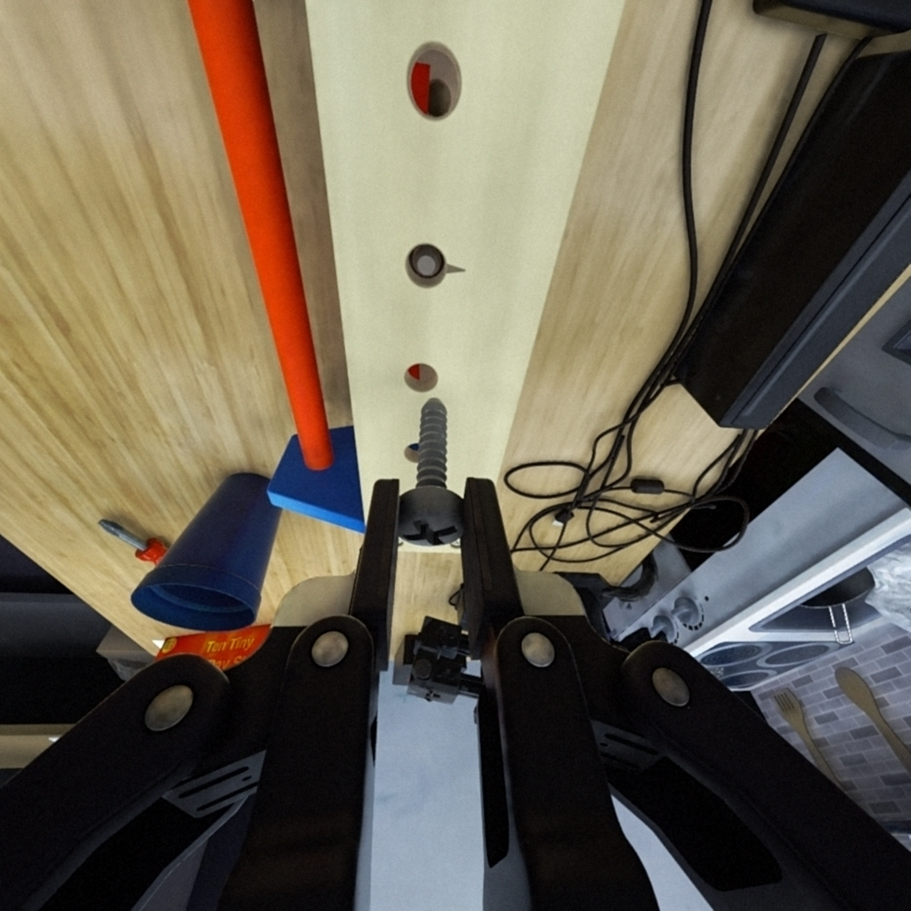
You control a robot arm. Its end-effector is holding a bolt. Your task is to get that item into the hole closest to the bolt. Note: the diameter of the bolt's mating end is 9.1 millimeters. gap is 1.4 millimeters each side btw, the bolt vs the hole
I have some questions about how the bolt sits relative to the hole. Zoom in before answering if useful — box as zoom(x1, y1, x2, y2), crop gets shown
zoom(350, 350, 520, 520)
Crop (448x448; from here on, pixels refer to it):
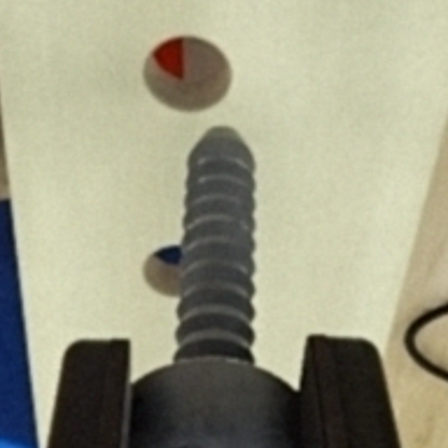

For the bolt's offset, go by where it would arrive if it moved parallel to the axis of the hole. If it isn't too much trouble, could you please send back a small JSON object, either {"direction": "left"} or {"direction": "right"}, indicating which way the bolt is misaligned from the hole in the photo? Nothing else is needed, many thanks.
{"direction": "right"}

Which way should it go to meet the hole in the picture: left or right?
Left

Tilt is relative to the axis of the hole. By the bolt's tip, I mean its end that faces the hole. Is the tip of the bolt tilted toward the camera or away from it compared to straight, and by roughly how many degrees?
Toward the camera, 7°

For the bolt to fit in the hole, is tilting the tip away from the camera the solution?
Yes

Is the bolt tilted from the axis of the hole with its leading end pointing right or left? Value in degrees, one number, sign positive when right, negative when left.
0

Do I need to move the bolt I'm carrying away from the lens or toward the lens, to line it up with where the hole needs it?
I need to move it away from the lens.

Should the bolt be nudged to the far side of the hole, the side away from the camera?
Yes

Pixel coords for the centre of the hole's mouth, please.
x=188, y=75

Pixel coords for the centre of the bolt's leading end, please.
x=222, y=140

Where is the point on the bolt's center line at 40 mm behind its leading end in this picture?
x=212, y=396

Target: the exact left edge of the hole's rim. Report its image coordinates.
x=146, y=72

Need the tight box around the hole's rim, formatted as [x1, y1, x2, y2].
[146, 38, 229, 110]

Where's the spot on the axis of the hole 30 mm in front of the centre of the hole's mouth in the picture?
x=179, y=202

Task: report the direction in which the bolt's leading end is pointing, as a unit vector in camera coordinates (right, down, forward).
[-0.01, -0.77, 0.63]

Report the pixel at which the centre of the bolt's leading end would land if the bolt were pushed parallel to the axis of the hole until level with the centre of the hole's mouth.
x=223, y=67
